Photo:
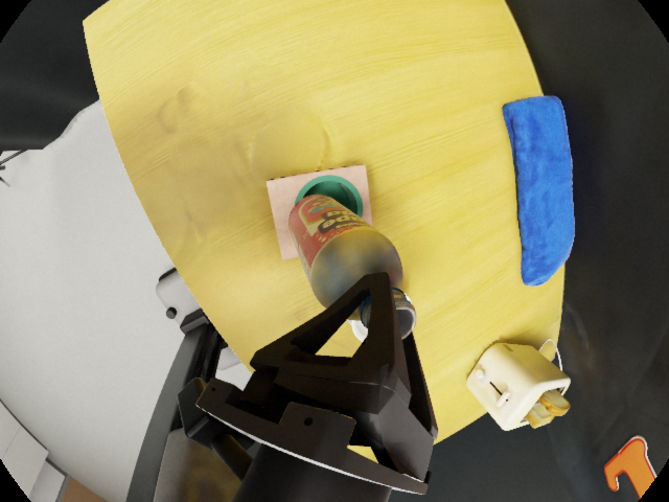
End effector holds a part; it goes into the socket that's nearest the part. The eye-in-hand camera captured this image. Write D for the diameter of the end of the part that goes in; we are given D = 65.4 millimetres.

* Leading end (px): (316, 222)
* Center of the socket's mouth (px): (329, 210)
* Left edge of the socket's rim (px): (299, 211)
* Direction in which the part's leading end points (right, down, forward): [-0.27, -0.37, 0.89]
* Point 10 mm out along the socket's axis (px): (330, 211)
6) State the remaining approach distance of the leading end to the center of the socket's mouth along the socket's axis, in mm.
Can't tell exactly when looking along the axis: probably 0 to 13 mm. A look from the side would settle it.
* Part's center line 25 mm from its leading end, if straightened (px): (320, 226)
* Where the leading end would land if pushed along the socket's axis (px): (316, 221)
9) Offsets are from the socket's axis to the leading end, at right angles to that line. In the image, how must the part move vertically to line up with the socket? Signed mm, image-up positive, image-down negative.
+12.3 mm
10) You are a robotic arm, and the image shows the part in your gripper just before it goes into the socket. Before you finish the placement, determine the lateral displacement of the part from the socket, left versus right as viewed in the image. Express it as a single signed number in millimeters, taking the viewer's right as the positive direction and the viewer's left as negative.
-15.6 mm
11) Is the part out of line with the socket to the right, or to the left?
left
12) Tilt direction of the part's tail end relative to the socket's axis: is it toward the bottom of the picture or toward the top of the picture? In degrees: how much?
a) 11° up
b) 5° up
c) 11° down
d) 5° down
d
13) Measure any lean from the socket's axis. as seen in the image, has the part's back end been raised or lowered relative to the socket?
it's been lowered.
